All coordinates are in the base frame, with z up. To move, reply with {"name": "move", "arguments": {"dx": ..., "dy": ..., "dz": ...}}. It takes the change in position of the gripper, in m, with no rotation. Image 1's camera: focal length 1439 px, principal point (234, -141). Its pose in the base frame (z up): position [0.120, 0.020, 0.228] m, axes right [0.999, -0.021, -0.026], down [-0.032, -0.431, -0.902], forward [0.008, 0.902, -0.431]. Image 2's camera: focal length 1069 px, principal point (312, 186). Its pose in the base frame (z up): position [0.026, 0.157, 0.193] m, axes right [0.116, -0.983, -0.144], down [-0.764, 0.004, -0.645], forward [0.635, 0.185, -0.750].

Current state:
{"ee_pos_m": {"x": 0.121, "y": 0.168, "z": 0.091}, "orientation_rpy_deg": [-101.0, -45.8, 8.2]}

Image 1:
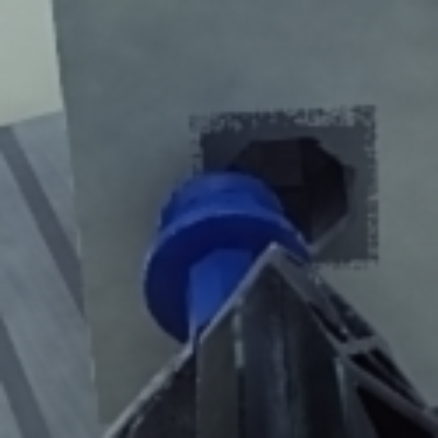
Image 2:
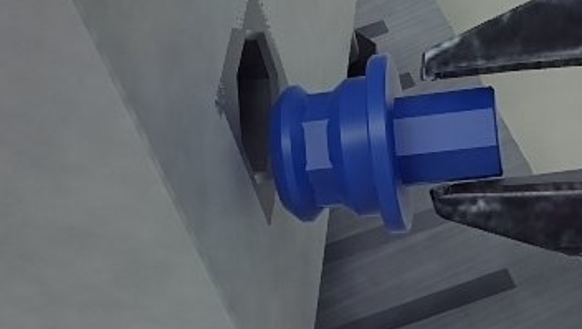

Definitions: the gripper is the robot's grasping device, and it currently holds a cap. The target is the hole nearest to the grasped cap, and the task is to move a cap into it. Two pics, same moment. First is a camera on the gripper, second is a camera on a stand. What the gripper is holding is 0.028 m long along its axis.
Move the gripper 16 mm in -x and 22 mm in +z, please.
{"name": "move", "arguments": {"dx": -0.016, "dy": 0.000, "dz": 0.022}}

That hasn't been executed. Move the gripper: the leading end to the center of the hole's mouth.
{"name": "move", "arguments": {"dx": 0.010, "dy": 0.005, "dz": -0.001}}
